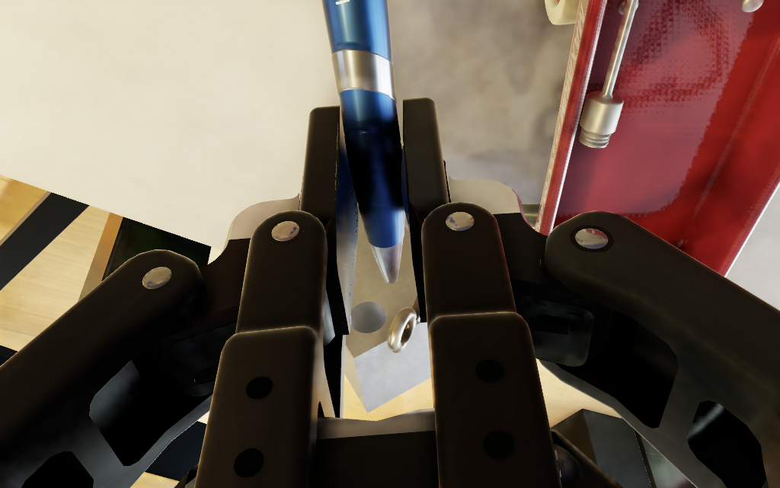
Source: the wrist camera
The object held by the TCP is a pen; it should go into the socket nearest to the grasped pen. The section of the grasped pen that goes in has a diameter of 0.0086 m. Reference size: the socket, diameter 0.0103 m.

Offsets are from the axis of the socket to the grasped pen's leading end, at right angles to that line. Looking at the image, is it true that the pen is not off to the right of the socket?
No
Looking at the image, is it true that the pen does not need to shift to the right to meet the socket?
Yes
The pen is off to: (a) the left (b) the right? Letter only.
b
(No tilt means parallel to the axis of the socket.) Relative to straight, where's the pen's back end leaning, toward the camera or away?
It's leaning away from the camera.
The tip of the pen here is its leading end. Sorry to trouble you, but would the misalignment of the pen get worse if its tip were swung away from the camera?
No
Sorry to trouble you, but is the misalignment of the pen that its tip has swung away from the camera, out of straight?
No
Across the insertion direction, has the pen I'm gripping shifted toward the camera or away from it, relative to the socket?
It has shifted toward the camera.
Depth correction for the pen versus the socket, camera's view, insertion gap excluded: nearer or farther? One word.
farther
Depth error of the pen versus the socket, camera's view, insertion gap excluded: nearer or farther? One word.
nearer
